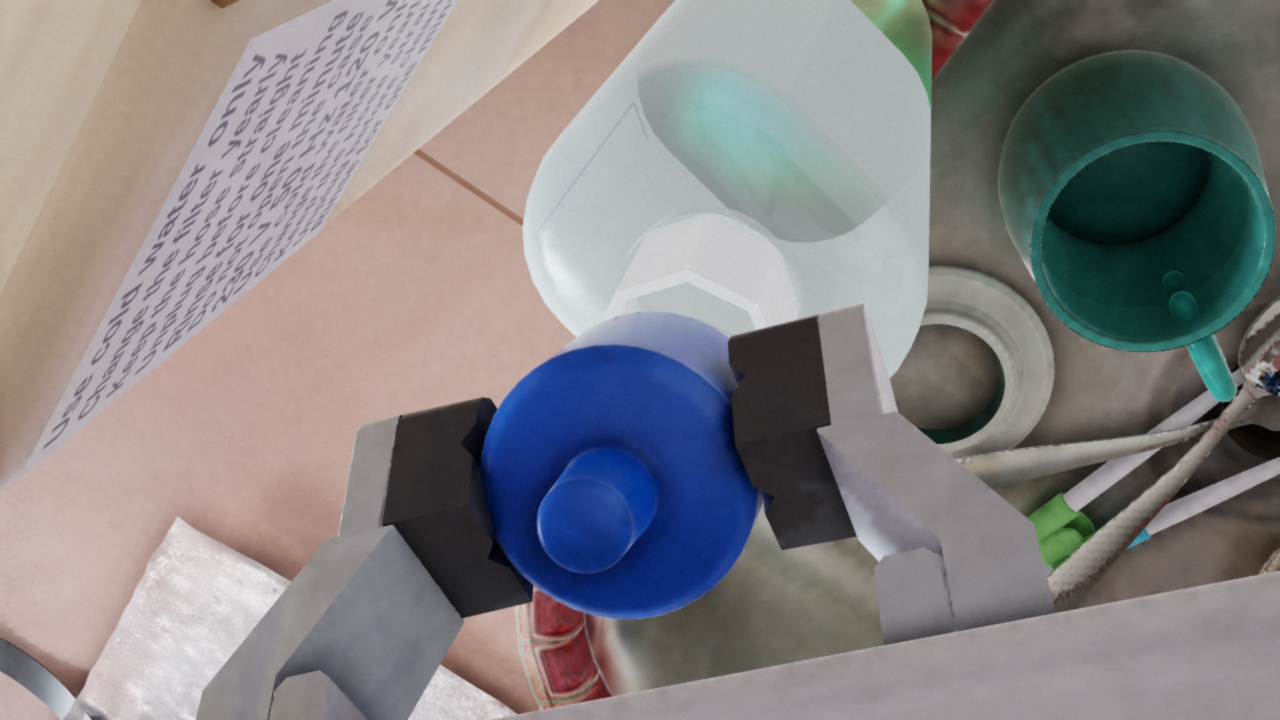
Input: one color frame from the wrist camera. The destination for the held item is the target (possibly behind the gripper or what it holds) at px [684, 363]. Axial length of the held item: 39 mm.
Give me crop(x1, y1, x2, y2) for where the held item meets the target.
crop(330, 130, 920, 720)
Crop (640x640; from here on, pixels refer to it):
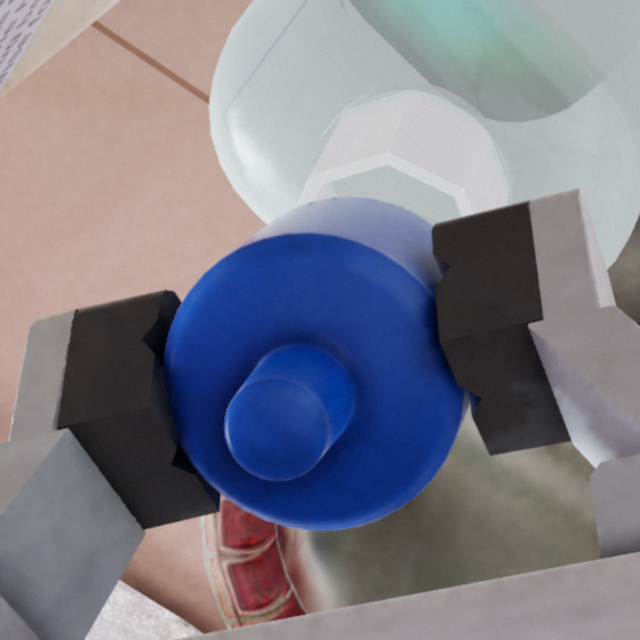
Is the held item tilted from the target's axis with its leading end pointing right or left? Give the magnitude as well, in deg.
right, 5 degrees
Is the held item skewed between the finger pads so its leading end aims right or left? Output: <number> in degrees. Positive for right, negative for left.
+1
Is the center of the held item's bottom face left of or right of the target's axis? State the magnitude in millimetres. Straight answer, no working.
left, 0.1 mm
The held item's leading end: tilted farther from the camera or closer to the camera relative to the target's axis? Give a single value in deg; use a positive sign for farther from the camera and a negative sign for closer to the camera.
+12
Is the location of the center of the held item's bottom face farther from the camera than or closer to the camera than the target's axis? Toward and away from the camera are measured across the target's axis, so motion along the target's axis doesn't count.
farther
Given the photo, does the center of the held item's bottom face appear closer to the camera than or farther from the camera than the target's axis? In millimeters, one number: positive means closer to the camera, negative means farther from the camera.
-6.4
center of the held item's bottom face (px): (354, 327)
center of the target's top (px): (384, 253)
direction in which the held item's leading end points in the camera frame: [0.19, -0.19, 0.96]
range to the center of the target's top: 17.4 cm
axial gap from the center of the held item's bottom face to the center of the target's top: 6.6 mm
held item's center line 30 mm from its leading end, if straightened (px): (297, 476)
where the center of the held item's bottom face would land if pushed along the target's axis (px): (364, 301)
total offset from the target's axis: 6.5 mm
